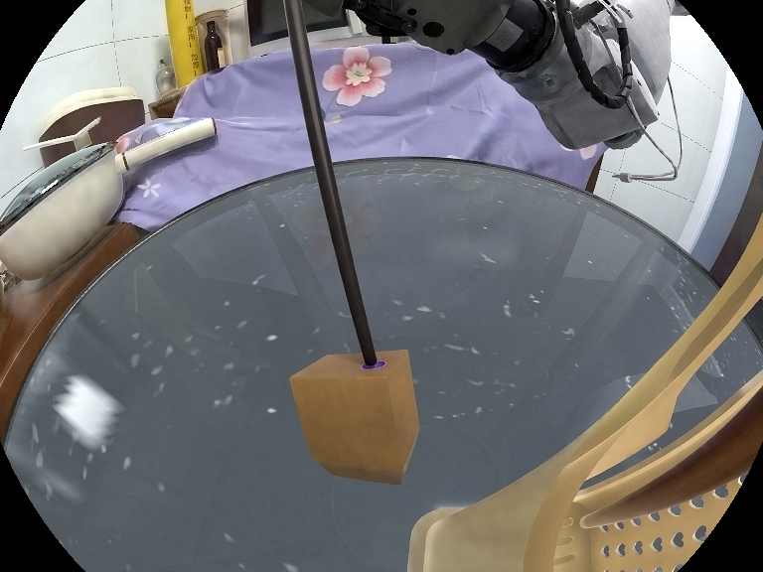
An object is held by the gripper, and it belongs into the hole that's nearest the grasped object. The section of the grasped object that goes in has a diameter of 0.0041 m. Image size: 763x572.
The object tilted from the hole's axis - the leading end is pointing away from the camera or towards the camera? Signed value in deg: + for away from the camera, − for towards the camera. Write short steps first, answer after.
If it were straight, the object would be seen about 73° from end-on
It's seen about 71° from end-on
Its back end leans 73 - 71 = 2° towards the camera, so its leading end points away from the camera
Answer: +2

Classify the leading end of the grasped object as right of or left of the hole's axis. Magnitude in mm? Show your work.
Leading end at [371, 364], hole at [373, 365]
Gap along the axis ≈ 0.1 mm
Pushed straight in, it lands at [371, 364]
Its miss has a component of 1.8 px left
Scale that way ≈ 3.52 px/mm
Offset = 1.8 / 3.52 = 0.5 mm
Answer: 0.5 mm left
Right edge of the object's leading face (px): [377, 362]
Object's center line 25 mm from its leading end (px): [349, 279]
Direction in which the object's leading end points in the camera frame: [0.24, 0.97, 0.07]
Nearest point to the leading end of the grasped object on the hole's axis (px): [373, 364]
